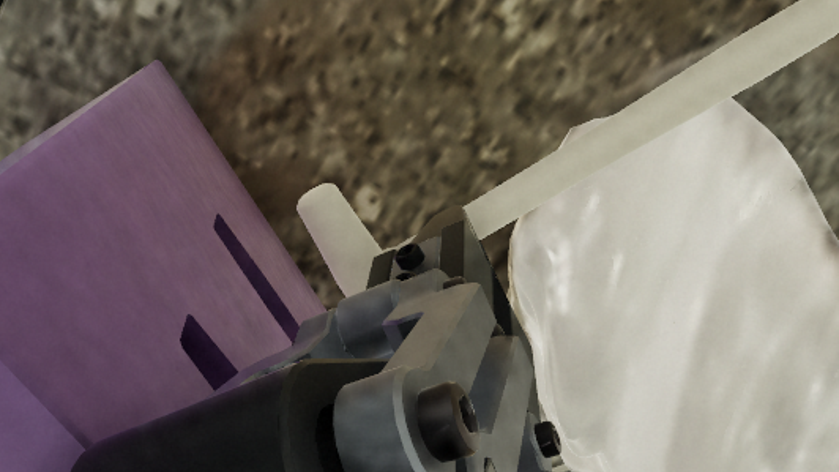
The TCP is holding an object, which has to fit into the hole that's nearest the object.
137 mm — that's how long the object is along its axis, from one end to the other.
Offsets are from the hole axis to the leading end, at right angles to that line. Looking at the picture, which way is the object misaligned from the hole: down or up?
Down

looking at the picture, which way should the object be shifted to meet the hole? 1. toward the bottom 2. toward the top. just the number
2

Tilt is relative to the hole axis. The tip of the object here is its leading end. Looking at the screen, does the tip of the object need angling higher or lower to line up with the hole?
Higher

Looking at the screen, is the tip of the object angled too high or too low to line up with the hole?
Too low

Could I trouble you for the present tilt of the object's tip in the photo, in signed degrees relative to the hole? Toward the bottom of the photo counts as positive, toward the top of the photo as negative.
+2°

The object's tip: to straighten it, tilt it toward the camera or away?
Away, by 4°.

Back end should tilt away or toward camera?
toward

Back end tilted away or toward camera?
away
